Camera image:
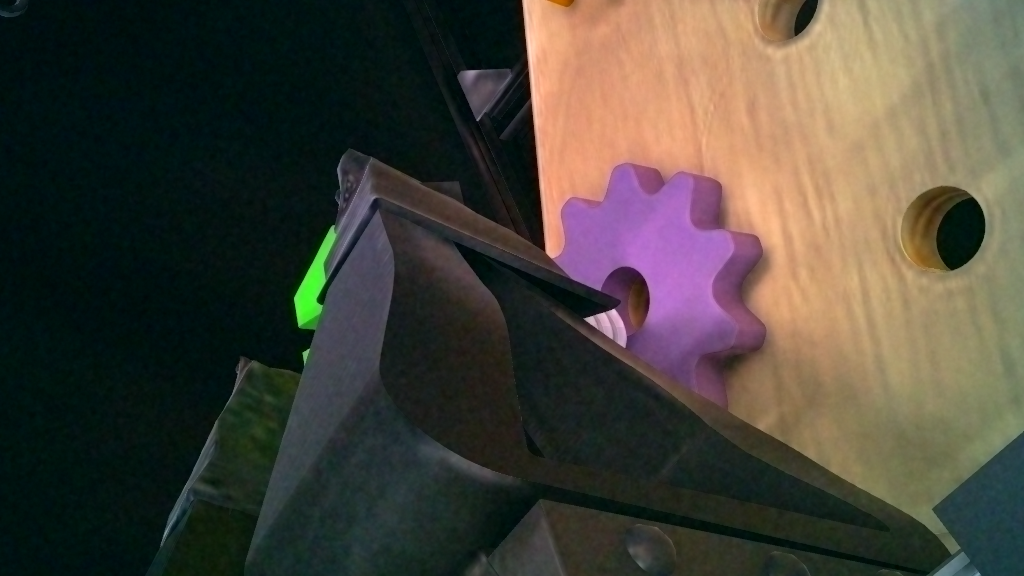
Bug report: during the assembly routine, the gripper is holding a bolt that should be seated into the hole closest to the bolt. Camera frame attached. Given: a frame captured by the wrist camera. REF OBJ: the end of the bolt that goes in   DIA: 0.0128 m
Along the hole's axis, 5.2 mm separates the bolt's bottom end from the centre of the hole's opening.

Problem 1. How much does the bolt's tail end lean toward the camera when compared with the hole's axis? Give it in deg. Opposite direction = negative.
7

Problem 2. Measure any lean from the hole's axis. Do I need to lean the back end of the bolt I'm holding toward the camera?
No.

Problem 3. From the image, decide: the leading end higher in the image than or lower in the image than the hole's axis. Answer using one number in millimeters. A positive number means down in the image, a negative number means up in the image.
6.5

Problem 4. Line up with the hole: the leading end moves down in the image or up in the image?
Up

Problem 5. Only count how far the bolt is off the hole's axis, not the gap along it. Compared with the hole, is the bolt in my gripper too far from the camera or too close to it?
It's too close to the camera.

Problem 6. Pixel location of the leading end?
[607, 334]

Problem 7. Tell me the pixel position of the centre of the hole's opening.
[623, 301]

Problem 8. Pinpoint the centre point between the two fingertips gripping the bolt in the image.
[319, 269]

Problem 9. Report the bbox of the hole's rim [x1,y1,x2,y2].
[598, 266, 648, 336]

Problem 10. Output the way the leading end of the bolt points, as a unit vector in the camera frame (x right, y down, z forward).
[0.69, 0.08, 0.72]

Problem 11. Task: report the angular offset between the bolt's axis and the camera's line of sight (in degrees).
38

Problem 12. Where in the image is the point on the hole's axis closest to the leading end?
[603, 299]

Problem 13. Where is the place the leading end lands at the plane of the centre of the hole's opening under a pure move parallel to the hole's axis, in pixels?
[627, 335]
